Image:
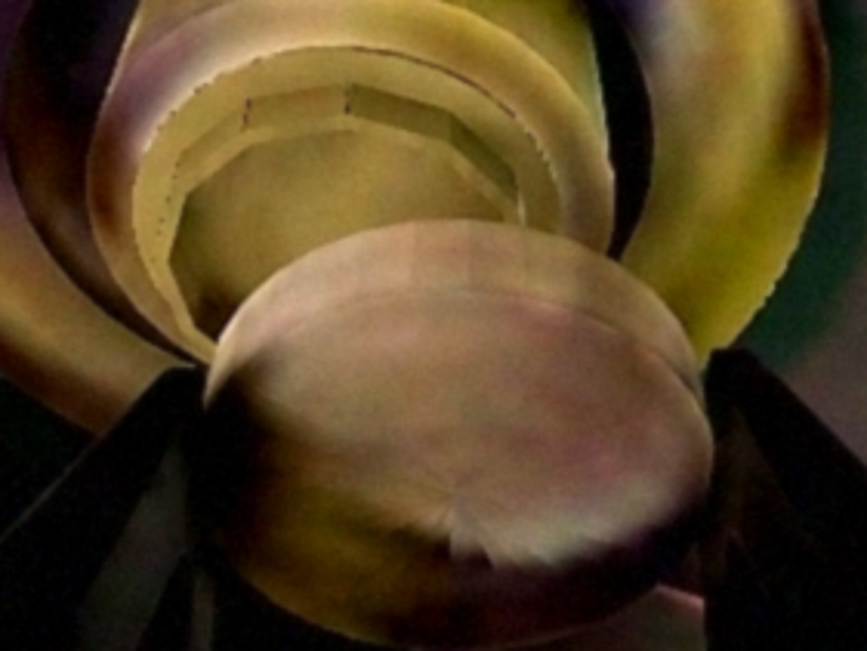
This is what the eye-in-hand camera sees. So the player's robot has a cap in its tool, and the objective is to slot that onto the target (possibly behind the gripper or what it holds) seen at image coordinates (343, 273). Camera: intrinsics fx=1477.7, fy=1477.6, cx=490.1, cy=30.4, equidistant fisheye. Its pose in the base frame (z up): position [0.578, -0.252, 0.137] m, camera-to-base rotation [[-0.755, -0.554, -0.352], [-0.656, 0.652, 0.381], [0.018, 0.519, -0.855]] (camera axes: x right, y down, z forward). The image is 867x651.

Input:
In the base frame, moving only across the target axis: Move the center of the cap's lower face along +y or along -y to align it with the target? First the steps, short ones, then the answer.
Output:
Move right ≈ -10.0 mm, along [-0.80, -0.60, 0.00]
Move farther from the camera ≈ 0.0 mm, along [-0.60, 0.80, 0.00]
y: -10.0 × -0.6 + 0.0 × 0.8 = 6.0 mm
=> +y
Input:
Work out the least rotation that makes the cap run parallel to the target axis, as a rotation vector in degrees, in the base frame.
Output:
[-2, -2, 0]
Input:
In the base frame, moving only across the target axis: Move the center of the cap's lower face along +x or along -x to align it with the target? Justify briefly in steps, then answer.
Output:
Move right ≈ -10.0 mm, along [-0.80, -0.60, 0.00]
Move farther from the camera ≈ 0.0 mm, along [-0.60, 0.80, 0.00]
x: -10.0 × -0.8 + 0.0 × -0.6 = 8.0 mm
=> +x
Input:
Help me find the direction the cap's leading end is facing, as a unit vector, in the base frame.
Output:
[-0.03, 0.04, -1.00]
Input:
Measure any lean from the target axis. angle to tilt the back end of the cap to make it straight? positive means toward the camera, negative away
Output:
-3°
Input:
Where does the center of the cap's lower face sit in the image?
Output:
[454, 419]
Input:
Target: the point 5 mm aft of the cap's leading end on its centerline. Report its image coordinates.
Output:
[454, 463]
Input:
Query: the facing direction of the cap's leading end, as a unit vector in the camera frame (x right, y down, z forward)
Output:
[-0.02, -0.47, 0.88]
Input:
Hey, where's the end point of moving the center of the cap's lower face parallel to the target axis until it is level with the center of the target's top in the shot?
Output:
[454, 278]
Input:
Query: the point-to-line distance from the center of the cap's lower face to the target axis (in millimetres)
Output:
10.0
